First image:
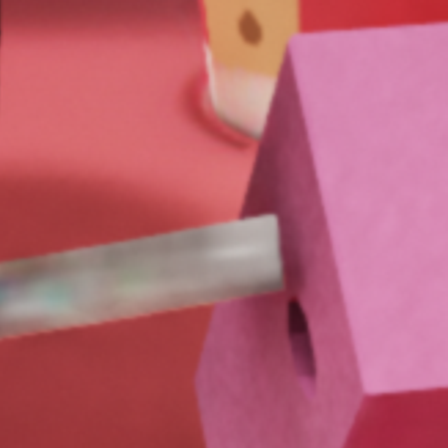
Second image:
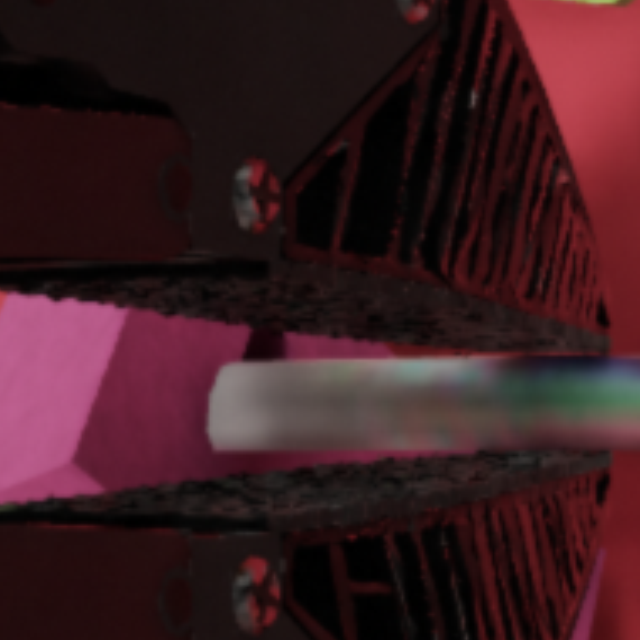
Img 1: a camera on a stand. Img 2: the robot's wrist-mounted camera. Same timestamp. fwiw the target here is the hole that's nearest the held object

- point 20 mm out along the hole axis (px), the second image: [411, 324]
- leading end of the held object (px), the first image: [280, 252]
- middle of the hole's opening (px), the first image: [301, 348]
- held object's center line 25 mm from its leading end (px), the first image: [34, 290]
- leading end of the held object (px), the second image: [223, 406]
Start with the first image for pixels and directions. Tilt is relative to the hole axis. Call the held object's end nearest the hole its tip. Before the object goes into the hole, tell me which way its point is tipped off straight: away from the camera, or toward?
Toward
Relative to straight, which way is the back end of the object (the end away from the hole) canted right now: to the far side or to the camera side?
Far side
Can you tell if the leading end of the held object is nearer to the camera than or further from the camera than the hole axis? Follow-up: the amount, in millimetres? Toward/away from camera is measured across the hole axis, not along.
nearer, 1.2 mm
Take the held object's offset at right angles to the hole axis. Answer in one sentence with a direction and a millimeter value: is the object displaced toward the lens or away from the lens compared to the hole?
It is displaced 1.2 mm toward the lens.
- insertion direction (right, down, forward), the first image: [0.98, -0.10, 0.18]
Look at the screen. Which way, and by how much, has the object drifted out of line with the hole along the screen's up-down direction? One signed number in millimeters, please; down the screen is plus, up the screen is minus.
-9.7 mm
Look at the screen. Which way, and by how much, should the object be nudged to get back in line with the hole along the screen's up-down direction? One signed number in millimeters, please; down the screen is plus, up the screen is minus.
+9.7 mm
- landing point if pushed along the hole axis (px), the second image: [213, 410]
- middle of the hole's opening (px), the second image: [270, 378]
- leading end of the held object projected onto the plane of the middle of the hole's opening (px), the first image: [295, 250]
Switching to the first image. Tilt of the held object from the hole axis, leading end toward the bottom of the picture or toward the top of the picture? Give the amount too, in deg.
up, 3°
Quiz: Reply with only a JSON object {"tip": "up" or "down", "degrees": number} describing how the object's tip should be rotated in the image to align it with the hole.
{"tip": "down", "degrees": 3}
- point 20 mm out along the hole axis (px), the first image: [103, 367]
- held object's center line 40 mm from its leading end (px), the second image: [582, 406]
